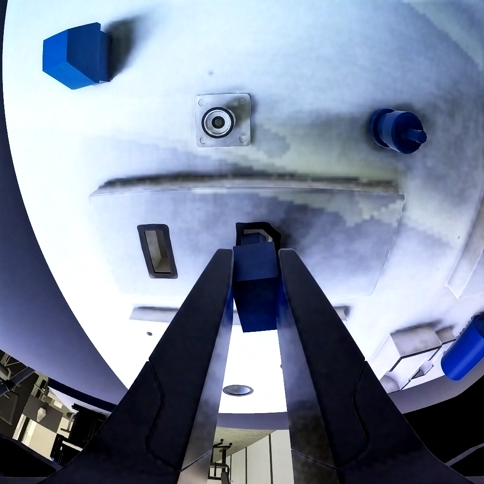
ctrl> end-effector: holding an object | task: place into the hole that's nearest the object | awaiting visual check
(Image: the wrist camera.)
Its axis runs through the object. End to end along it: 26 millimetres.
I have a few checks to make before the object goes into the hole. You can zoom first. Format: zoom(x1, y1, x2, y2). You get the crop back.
zoom(180, 210, 330, 360)
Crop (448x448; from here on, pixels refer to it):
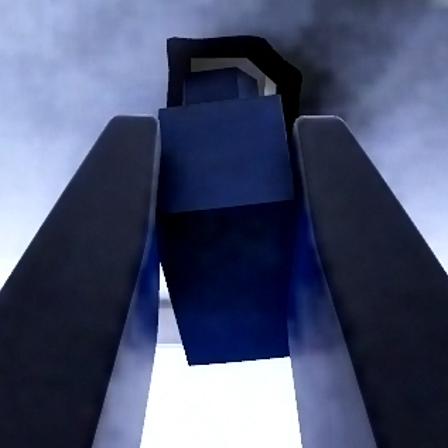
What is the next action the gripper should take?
It's lined up and straight, so guide it straight in.
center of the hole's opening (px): (232, 126)
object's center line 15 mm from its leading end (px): (232, 213)
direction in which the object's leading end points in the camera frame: [0.02, -0.54, 0.84]
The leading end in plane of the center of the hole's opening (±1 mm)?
yes
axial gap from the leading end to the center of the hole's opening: 0.7 mm
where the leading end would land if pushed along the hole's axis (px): (228, 125)
